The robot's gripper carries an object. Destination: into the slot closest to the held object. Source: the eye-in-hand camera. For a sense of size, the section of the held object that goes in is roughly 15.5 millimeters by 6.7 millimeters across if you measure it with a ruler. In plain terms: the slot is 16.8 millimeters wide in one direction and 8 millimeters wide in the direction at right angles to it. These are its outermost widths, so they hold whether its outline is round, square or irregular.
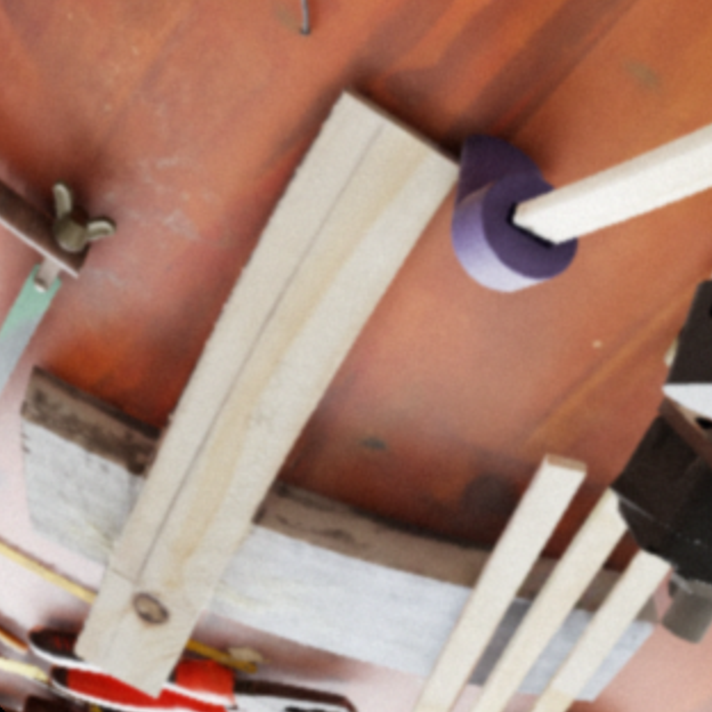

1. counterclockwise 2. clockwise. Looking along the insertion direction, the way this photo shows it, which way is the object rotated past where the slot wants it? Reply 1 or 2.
1

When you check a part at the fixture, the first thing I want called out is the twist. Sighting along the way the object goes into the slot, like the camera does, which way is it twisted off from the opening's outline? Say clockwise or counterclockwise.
counterclockwise

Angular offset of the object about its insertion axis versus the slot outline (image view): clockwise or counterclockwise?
counterclockwise
